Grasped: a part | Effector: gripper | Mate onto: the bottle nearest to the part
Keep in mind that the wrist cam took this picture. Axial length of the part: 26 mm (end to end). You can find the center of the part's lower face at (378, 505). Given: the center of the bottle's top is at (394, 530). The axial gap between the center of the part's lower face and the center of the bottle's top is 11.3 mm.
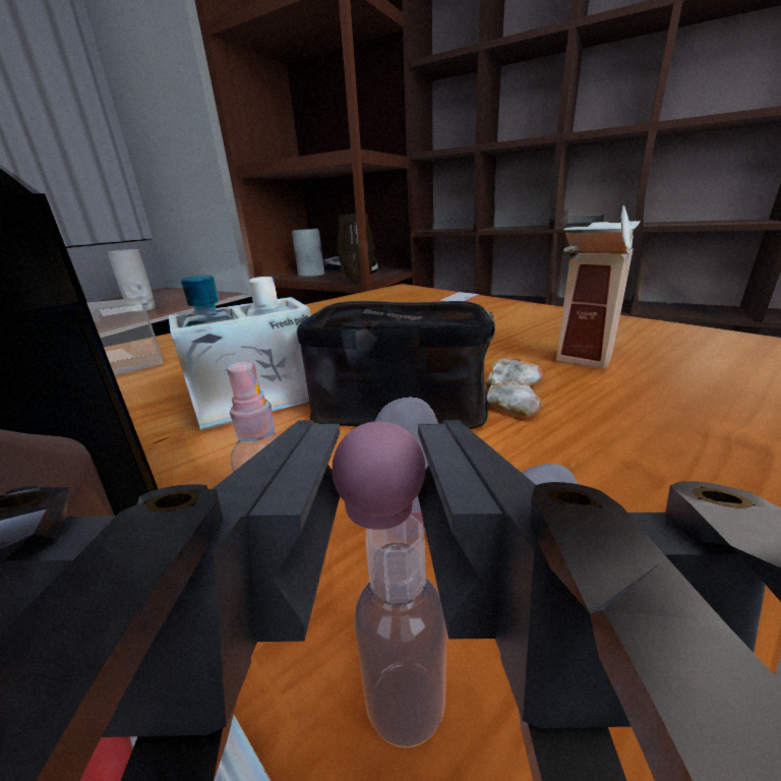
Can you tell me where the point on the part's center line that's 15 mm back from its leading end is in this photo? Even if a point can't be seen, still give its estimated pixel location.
(378, 461)

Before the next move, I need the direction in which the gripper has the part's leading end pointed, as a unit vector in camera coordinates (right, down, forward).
[-0.01, 0.91, 0.41]

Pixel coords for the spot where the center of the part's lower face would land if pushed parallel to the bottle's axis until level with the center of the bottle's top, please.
(381, 534)

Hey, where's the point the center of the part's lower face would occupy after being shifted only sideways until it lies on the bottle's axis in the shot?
(392, 501)

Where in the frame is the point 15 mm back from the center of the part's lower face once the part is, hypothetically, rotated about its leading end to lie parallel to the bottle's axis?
(375, 462)

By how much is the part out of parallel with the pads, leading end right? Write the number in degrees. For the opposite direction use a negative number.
0

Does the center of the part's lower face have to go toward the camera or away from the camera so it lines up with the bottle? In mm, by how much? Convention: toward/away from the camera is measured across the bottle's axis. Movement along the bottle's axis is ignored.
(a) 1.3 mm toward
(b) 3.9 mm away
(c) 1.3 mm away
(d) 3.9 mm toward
c

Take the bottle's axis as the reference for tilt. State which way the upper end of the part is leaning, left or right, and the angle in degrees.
Right, 4 degrees

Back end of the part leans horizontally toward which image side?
Right
